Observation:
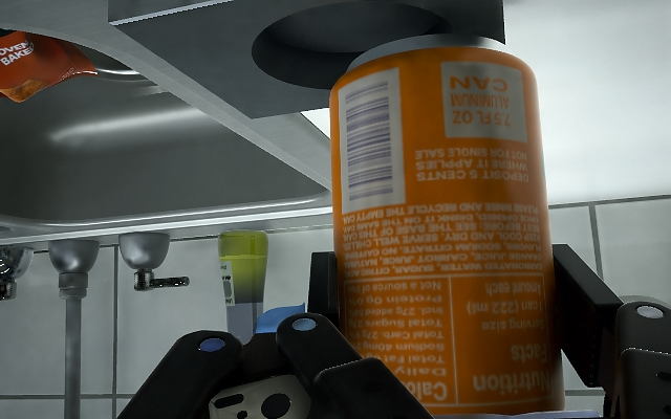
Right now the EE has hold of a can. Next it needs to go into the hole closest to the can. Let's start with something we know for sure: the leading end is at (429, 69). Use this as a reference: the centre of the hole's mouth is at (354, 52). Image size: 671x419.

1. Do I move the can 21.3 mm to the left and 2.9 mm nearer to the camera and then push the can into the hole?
Yes. It's already straight, so go ahead.

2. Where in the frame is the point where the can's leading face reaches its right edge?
(515, 63)

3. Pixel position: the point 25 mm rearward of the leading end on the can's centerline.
(433, 153)

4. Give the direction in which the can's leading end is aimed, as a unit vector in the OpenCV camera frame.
[-0.03, -0.99, 0.16]

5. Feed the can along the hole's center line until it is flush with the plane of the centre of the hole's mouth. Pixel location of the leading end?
(427, 50)

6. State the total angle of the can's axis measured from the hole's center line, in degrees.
1°
